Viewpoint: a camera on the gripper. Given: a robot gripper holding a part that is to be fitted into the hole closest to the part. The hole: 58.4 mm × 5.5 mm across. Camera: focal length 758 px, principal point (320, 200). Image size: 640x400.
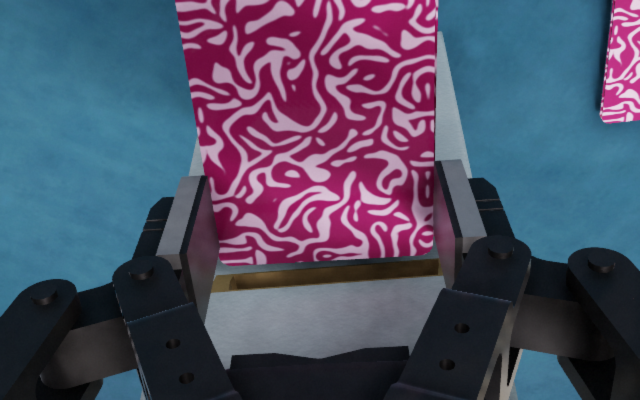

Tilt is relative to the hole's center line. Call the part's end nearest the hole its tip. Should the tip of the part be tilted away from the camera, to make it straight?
Yes

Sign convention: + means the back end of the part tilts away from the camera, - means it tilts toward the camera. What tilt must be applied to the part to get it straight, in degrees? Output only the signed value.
-11

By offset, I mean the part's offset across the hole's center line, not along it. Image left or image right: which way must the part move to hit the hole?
Image right

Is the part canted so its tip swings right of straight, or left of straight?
Left

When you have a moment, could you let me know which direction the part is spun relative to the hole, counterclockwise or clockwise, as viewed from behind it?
Counterclockwise
